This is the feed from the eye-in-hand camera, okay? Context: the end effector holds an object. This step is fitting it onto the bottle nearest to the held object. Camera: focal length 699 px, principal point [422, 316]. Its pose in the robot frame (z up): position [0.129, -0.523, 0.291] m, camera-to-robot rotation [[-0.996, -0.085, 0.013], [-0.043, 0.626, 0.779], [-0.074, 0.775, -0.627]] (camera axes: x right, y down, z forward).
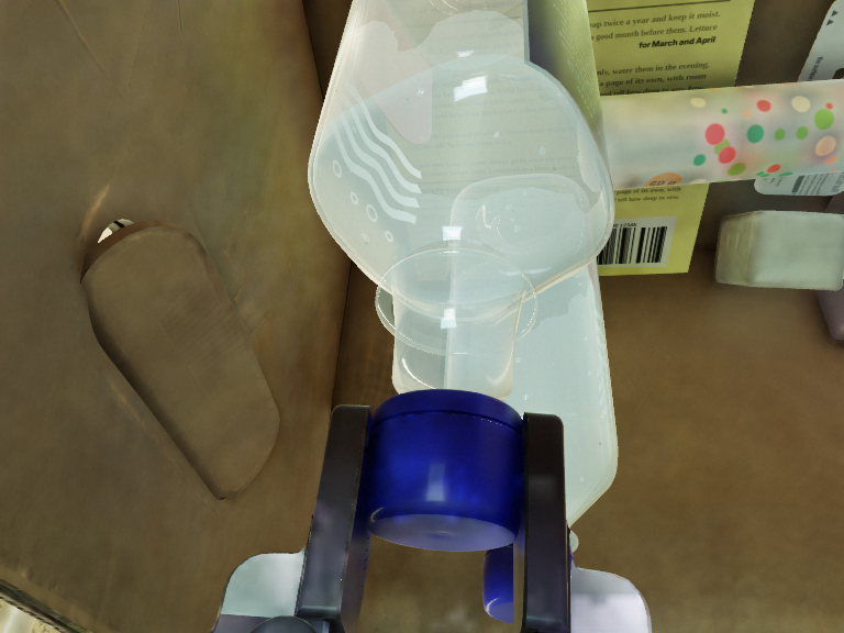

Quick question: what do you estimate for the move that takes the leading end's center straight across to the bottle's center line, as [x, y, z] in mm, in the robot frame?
[-0.1, -5.9, 0.0]

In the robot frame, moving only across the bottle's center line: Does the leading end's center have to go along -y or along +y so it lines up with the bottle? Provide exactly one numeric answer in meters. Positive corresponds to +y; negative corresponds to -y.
-0.0059

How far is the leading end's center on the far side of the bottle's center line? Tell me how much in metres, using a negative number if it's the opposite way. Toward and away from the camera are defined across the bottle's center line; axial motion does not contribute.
0.0059

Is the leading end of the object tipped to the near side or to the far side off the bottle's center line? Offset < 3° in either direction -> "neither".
Near side

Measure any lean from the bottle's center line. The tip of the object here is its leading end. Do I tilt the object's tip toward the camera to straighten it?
No.

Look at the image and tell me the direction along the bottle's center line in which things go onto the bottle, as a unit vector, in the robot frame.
[0.00, 0.00, -1.00]

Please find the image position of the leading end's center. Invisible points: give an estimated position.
[448, 418]

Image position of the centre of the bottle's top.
[452, 383]

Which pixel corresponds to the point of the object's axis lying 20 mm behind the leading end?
[442, 524]

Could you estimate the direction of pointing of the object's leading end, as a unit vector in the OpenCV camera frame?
[0.07, -0.86, 0.51]

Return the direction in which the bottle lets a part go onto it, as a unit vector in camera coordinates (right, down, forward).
[0.07, -0.78, 0.63]

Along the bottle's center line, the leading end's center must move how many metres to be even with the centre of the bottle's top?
0.0041 m

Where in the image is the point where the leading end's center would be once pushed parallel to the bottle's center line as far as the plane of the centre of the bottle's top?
[449, 400]

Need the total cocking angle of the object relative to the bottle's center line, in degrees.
8°
